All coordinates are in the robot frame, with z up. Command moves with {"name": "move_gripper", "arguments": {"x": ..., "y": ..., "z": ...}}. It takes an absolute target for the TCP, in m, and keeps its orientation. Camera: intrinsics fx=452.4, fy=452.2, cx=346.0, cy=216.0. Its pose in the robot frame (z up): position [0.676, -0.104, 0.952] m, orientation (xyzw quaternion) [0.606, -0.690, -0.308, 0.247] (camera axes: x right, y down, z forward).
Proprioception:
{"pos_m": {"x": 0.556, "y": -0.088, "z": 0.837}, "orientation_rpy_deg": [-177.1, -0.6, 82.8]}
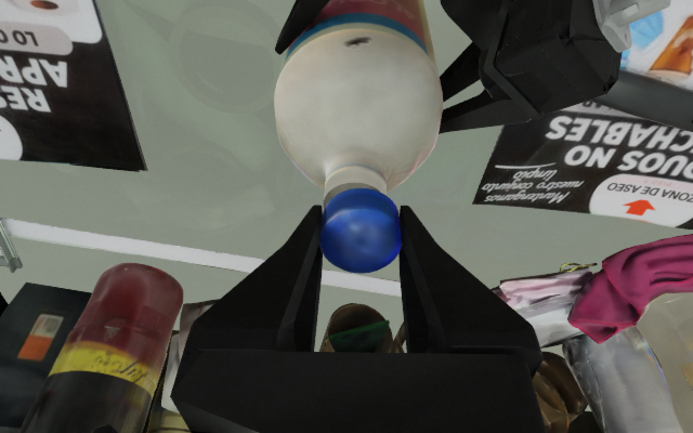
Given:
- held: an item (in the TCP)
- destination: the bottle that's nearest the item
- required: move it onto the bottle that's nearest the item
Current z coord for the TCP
0.837 m

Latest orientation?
[-177.1, -0.6, 82.8]
